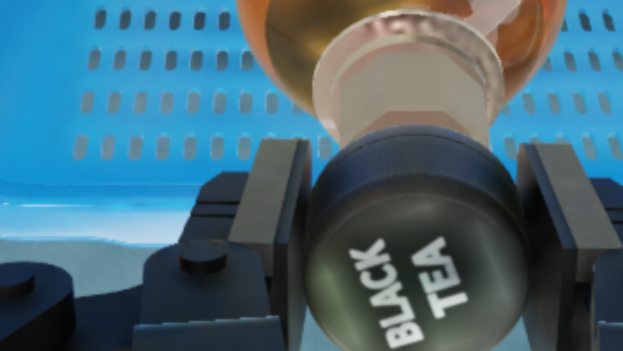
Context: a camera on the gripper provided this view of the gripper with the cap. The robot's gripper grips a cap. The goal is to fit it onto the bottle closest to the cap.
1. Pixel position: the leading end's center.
(414, 221)
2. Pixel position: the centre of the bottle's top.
(412, 161)
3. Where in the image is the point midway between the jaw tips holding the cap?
(414, 224)
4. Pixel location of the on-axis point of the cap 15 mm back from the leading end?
(416, 279)
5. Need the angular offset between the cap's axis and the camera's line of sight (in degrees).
28.8 deg
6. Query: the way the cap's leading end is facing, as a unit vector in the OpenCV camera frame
[0.02, -0.38, 0.93]
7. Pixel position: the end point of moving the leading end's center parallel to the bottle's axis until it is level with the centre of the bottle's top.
(408, 135)
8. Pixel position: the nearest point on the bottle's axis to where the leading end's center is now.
(418, 249)
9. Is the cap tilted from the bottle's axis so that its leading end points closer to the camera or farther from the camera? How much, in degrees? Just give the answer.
farther, 15.4 deg
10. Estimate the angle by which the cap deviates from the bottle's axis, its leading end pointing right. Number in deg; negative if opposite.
0.7
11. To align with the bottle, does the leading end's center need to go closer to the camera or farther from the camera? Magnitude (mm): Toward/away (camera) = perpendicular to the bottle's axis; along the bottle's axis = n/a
farther, 5 mm
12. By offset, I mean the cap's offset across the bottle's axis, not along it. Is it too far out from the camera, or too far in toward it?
Too far in toward the camera, 5 mm.
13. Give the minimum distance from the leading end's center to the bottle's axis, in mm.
5 mm
